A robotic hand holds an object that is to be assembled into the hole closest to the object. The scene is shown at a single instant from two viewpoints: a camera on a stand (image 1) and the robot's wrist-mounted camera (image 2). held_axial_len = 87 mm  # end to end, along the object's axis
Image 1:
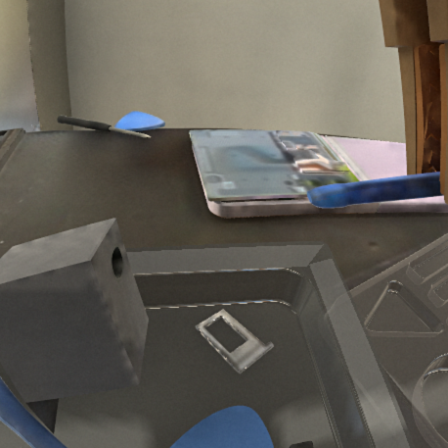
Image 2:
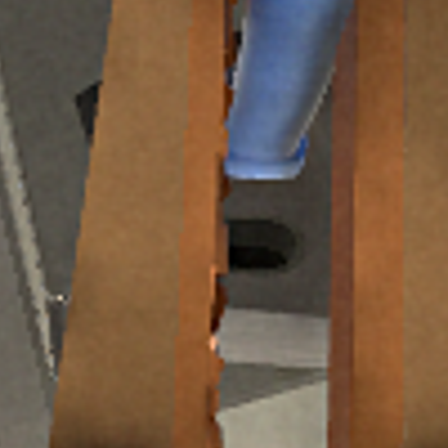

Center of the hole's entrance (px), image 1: (117, 262)
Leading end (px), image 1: (307, 199)
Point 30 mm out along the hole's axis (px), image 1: (254, 232)
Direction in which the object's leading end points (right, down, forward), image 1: [-0.98, 0.19, -0.08]
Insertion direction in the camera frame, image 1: [-0.97, 0.21, -0.08]
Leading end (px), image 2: (250, 168)
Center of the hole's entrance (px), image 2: (252, 244)
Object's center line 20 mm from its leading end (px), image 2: (269, 88)
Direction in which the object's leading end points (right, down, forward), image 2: [-0.04, 0.30, 0.95]
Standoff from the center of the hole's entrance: 42.6 mm
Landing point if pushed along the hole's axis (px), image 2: (229, 281)
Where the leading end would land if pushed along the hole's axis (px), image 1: (113, 240)

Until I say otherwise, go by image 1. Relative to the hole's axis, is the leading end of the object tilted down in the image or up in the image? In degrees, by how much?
1 deg up

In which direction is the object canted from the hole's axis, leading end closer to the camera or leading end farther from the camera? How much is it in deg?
1 deg farther
